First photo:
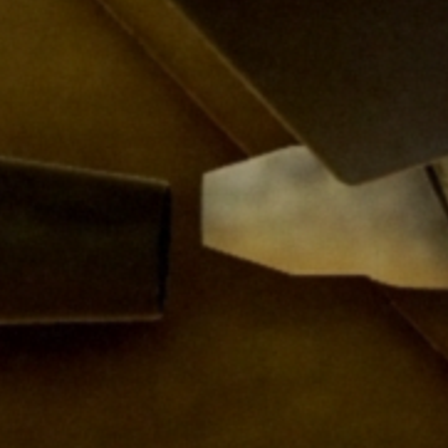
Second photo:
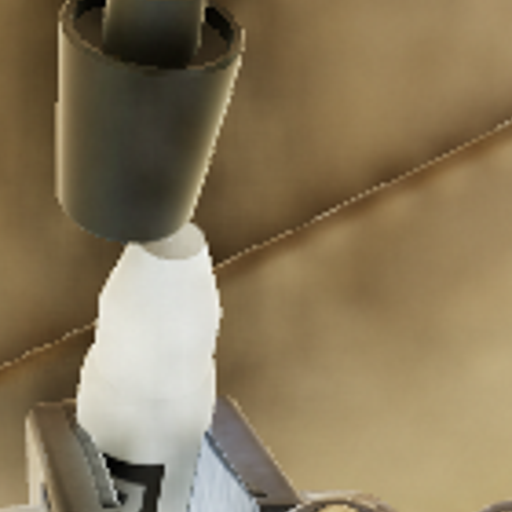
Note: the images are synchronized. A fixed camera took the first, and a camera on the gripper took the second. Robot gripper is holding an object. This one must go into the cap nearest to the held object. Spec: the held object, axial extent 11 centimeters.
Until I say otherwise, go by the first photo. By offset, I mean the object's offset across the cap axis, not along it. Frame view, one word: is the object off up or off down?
up
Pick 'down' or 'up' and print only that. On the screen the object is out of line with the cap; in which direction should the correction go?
down
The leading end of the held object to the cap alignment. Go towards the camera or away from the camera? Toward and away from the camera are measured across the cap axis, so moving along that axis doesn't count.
towards
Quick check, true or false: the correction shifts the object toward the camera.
True
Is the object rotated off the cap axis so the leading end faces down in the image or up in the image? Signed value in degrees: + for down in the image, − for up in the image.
3
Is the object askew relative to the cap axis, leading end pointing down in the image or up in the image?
down
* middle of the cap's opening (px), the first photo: [161, 250]
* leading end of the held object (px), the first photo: [203, 209]
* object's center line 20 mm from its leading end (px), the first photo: [382, 210]
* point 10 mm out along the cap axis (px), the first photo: [252, 255]
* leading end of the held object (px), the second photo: [170, 238]
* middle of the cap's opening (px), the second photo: [125, 199]
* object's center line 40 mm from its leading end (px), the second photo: [133, 473]
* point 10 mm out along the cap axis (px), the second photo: [114, 267]
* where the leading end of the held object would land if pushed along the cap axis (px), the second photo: [175, 209]
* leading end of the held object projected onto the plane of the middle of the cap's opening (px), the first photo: [166, 207]
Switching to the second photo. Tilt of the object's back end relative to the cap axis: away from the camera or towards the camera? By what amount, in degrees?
towards, 1°
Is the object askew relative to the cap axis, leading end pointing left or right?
left
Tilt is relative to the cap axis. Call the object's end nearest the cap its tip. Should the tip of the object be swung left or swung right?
It should be swung right.
